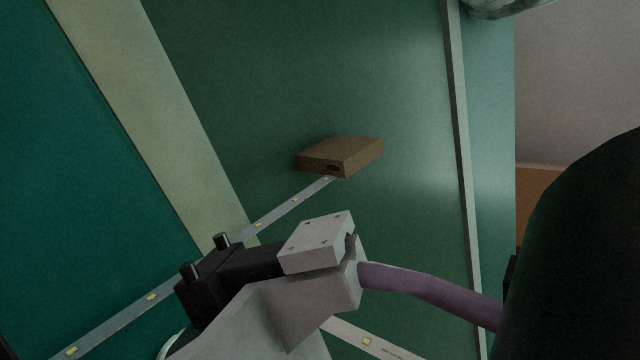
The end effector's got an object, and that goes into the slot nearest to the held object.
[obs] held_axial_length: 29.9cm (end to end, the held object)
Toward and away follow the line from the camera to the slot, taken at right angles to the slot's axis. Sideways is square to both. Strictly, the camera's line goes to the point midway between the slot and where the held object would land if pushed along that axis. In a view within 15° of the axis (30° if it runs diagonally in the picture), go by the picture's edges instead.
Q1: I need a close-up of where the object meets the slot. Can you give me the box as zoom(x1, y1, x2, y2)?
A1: zoom(270, 120, 370, 220)
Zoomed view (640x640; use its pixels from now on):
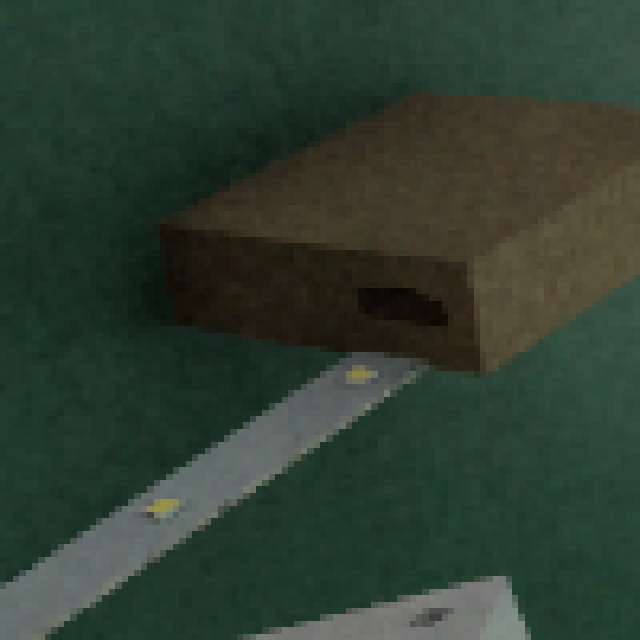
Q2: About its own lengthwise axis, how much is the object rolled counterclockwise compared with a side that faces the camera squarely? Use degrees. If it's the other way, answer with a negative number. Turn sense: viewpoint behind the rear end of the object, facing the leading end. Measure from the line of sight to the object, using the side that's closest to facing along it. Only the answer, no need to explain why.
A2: -32
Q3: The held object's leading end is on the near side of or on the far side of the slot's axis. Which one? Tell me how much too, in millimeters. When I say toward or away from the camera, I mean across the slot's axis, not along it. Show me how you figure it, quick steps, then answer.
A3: Leading end at (393, 359), slot at (400, 304)
Gap along the axis ≈ 0.2 mm
Pushed straight in, it lands at (394, 358)
Its miss has a component of 33.6 px to the far side
Scale that way ≈ 6.31 px/mm
Offset = 33.6 / 6.31 = 5.3 mm
Final answer: 5.3 mm to the far side
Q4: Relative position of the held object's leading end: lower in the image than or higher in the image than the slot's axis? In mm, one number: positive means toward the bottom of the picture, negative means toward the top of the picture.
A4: 4.9
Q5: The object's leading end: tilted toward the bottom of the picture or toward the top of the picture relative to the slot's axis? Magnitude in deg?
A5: 1° down
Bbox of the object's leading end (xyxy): [359, 350, 428, 368]
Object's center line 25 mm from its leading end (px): (252, 446)
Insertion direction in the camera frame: [0.62, -0.39, 0.69]
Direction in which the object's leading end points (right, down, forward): [0.62, -0.38, 0.68]
